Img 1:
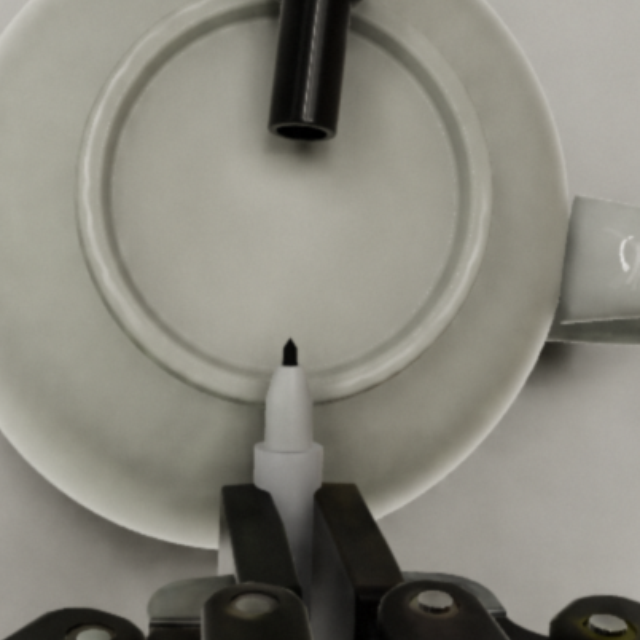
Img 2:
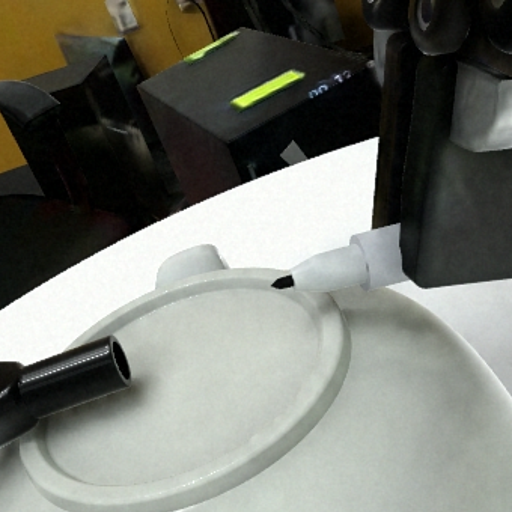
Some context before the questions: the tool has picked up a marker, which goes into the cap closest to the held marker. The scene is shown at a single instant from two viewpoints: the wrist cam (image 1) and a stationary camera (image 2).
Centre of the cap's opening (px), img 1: [301, 132]
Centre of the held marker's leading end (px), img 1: [290, 337]
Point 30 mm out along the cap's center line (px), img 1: [277, 340]
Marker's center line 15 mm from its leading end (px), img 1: [288, 439]
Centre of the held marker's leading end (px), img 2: [270, 286]
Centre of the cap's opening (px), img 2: [121, 360]
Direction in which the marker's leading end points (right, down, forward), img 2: [-0.97, 0.25, 0.00]
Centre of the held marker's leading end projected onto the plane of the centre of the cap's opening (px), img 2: [113, 343]
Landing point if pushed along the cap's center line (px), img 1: [314, 128]

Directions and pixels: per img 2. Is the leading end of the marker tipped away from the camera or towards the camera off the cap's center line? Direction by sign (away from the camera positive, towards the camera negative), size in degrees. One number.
-12

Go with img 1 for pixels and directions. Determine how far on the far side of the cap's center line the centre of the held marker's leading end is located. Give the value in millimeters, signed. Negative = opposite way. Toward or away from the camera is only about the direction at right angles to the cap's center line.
-3

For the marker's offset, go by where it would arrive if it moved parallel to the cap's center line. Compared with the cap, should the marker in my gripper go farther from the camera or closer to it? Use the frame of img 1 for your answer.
It should go farther from the camera.

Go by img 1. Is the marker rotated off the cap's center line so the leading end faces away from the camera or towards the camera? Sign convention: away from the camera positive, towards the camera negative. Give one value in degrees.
-12
